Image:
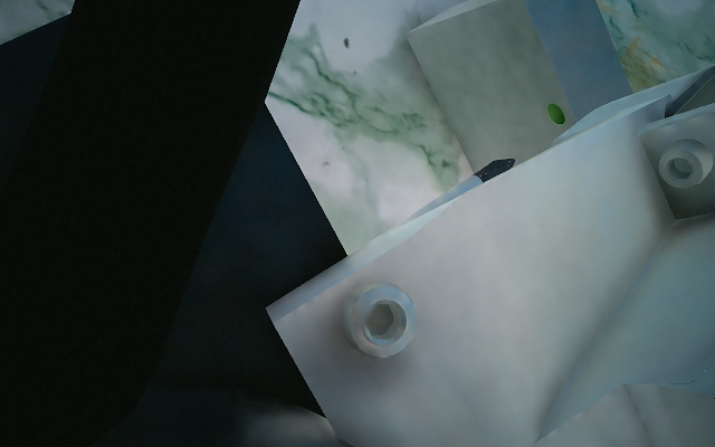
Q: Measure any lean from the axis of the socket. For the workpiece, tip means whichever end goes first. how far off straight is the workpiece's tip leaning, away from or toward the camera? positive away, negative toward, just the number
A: +10.4°
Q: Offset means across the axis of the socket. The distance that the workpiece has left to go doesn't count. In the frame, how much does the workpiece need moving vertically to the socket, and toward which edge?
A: 4.0 mm, toward the top edge
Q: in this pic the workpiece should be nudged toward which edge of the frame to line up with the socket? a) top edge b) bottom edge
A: a
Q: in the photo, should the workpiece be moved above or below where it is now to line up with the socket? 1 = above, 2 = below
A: 1
